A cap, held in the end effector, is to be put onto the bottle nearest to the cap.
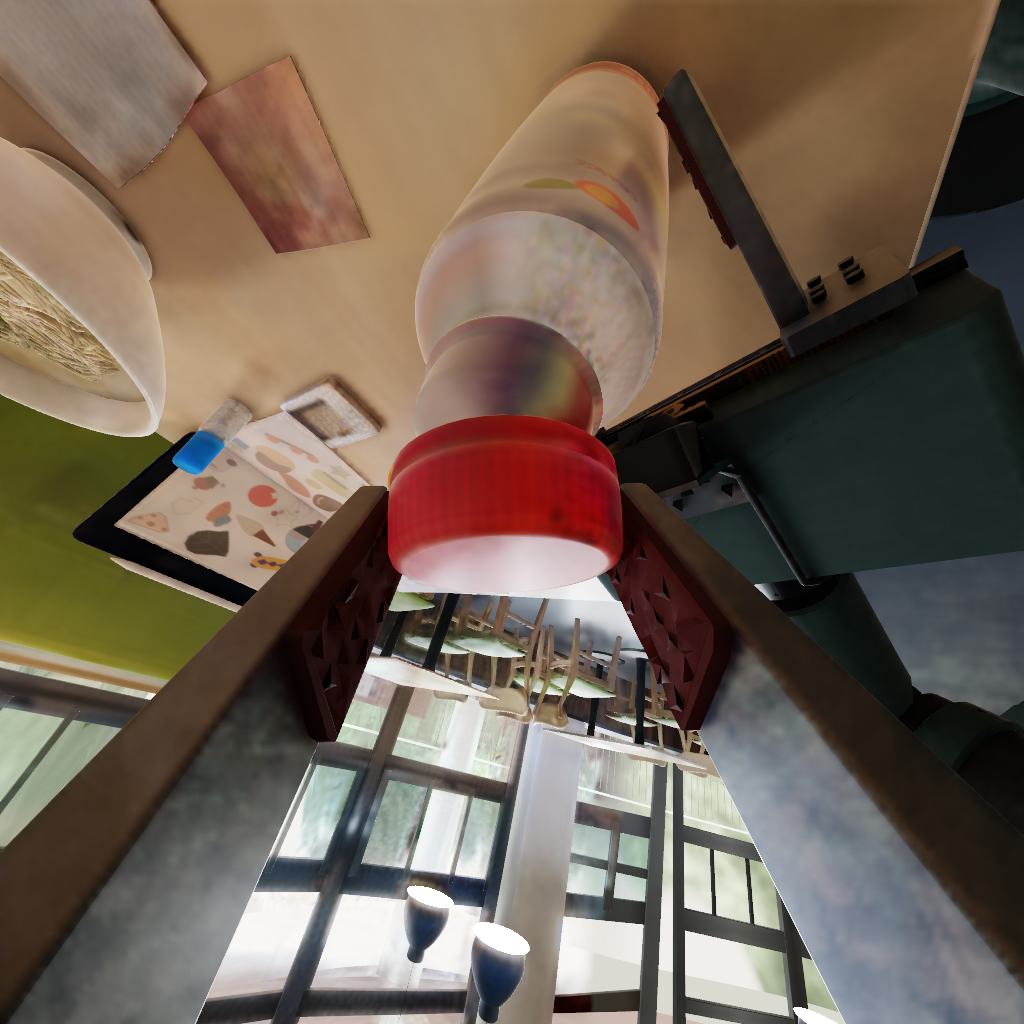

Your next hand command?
Swing the cap's back end 16° left and 5° closer to the camera, pivoting on its leading end. Move the cap 4 mm left and 1 mm farther from the camera. Then push it straight on.
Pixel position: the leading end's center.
[504, 482]
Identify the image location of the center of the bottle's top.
[497, 447]
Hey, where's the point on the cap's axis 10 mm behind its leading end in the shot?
[505, 531]
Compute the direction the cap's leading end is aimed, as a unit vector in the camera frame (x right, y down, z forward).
[-0.03, -0.91, 0.41]
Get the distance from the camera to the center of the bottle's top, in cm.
7.7 cm
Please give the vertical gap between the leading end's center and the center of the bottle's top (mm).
8
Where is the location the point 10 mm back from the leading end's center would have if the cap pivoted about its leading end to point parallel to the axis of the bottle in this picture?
[491, 526]
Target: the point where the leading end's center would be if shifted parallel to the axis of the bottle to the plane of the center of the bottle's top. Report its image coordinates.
[514, 450]
